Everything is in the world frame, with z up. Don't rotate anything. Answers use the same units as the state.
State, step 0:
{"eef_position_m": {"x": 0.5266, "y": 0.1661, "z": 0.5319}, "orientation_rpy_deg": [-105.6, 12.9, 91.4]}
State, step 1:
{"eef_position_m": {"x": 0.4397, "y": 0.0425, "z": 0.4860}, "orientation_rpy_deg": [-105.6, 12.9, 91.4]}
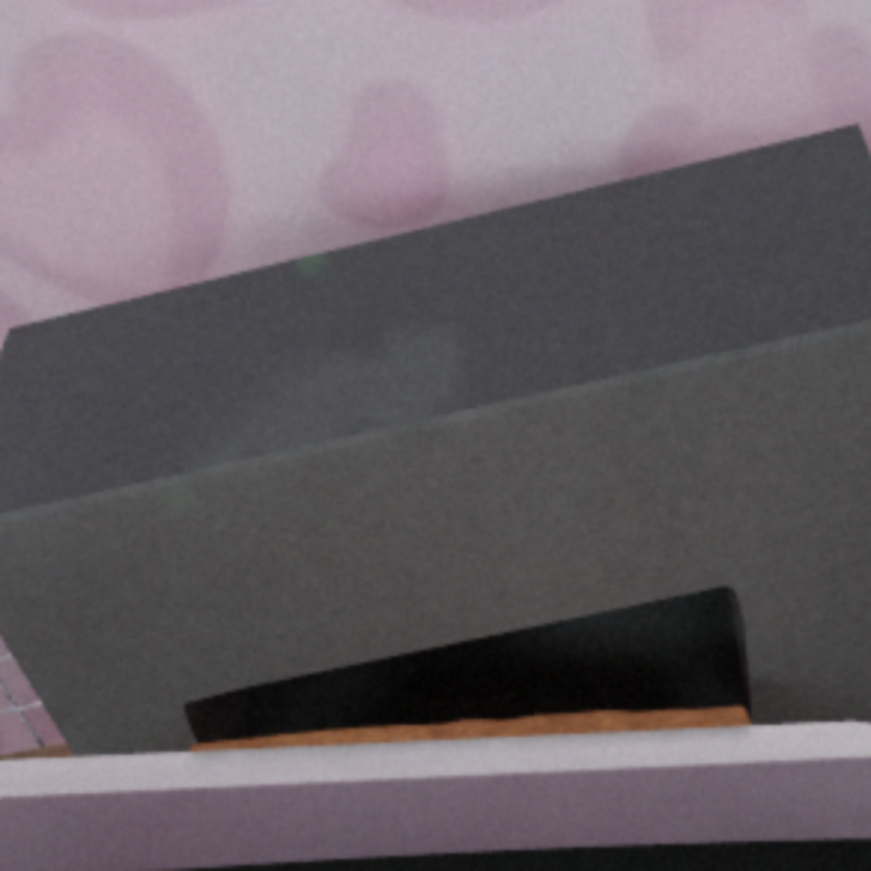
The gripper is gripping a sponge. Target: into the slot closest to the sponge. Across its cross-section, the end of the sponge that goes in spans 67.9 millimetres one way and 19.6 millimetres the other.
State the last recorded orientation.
[-105.6, 12.9, 91.4]
